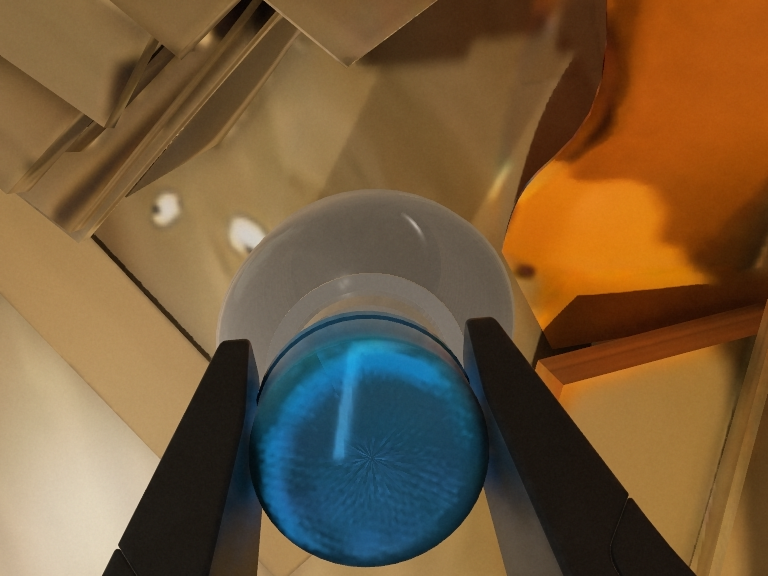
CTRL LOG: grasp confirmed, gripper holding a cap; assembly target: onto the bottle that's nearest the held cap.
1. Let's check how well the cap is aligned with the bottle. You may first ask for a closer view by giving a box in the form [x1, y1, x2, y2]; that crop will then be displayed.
[190, 166, 600, 576]
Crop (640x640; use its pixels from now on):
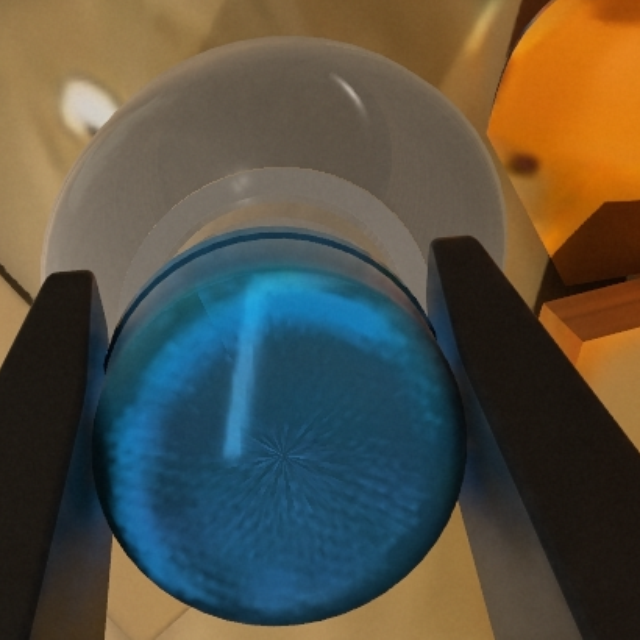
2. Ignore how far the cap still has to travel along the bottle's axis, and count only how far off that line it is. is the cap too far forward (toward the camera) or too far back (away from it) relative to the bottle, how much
too far back, 2.3 mm
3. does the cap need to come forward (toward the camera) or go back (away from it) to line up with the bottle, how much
forward, 2.3 mm
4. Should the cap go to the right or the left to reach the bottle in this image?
The right
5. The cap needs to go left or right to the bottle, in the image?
Right
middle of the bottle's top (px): (276, 346)
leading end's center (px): (274, 394)
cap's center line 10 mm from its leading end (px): (280, 430)
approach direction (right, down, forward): [-0.06, -0.16, 0.99]
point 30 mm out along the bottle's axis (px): (293, 452)
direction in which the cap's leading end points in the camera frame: [-0.07, -0.16, 0.98]
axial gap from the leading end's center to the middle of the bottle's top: 8.0 mm
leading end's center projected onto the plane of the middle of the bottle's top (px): (270, 370)
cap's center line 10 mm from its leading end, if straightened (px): (279, 430)
